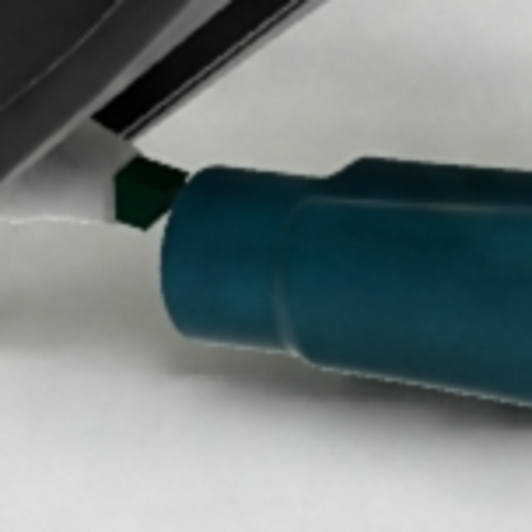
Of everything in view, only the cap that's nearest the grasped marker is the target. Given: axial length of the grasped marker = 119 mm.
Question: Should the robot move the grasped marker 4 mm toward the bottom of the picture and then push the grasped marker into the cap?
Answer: Not yet. Swing the grasped marker's back end 11.1° toward the bottom of the picture and 2.9° further from the camera, pivoting on its leading end. Then make that move, and guide it straight in.

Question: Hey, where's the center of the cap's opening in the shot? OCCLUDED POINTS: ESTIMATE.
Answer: (205, 253)

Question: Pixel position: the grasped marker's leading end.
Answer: (179, 199)

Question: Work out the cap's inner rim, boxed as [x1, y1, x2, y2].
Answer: [163, 176, 246, 331]

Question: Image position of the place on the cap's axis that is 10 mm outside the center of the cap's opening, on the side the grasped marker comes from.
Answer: (98, 240)

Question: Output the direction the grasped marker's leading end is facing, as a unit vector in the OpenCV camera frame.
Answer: [0.85, 0.27, -0.45]

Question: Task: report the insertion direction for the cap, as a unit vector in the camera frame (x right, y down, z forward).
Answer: [0.87, 0.07, -0.49]

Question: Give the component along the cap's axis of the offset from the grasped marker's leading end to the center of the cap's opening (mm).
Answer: 4

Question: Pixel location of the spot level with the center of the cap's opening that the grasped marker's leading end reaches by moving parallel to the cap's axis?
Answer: (218, 203)
